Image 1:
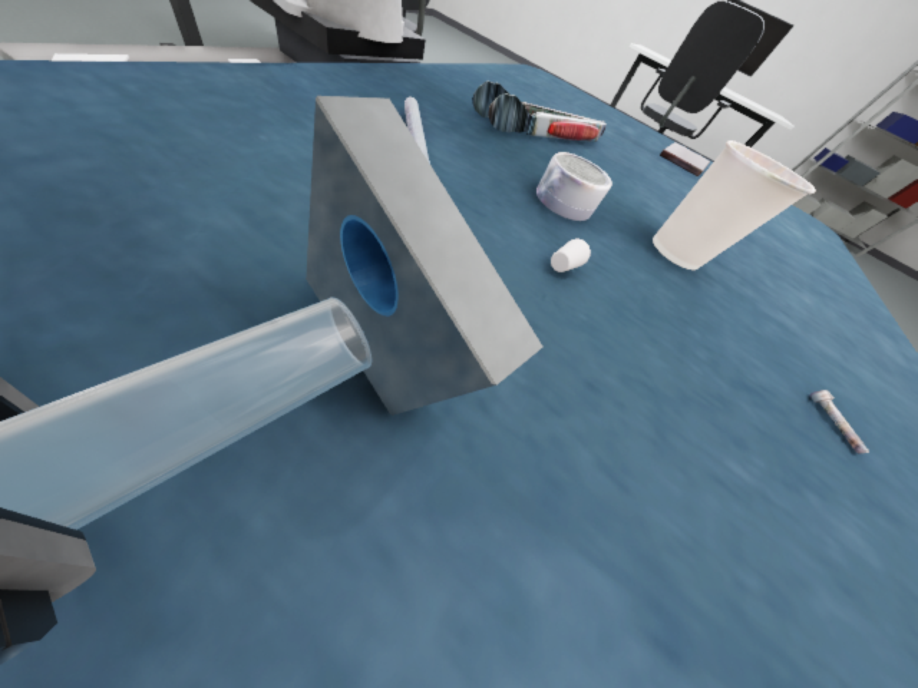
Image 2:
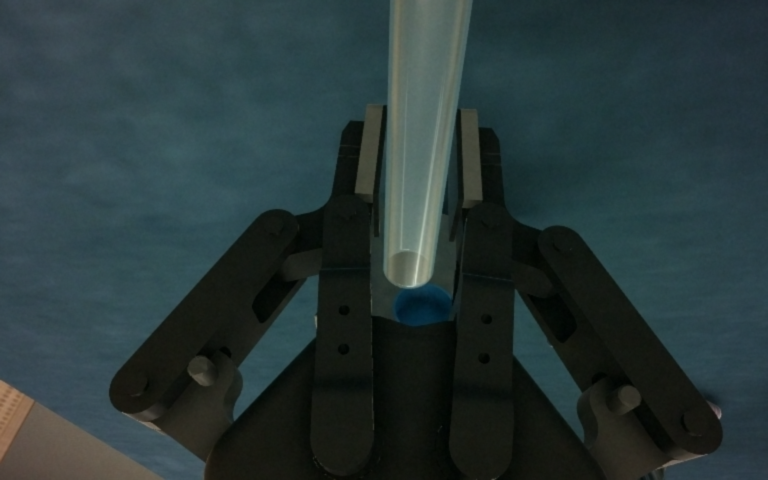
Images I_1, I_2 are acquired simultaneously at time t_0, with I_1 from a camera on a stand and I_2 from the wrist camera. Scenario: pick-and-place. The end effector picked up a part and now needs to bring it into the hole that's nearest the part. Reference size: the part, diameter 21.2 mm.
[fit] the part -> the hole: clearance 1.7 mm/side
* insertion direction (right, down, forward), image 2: [-0.02, 0.66, 0.75]
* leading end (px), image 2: [408, 268]
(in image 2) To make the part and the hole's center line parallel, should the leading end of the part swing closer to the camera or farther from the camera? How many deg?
0 degrees
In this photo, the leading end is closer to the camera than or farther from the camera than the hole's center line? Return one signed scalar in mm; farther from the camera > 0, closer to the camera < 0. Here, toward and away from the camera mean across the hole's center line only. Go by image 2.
12
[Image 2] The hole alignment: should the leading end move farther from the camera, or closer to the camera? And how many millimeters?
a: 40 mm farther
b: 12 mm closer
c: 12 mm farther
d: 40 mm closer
b
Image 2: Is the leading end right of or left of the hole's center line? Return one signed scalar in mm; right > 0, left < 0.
-9
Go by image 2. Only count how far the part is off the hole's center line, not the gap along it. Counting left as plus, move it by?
-9 mm
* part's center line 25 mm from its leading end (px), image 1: [249, 380]
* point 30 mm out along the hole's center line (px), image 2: [430, 263]
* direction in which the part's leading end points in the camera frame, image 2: [-0.02, 0.66, 0.75]
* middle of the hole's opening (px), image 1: [367, 269]
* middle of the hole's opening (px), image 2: [424, 308]
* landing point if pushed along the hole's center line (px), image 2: [407, 283]
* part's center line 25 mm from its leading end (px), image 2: [411, 228]
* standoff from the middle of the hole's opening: 10 mm
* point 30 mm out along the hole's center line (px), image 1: [239, 312]
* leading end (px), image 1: [350, 333]
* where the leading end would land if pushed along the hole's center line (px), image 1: [381, 319]
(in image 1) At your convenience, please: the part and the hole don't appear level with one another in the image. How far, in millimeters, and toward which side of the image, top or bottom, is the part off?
Toward the bottom, 14 mm
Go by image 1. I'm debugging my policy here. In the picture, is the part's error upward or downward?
Downward
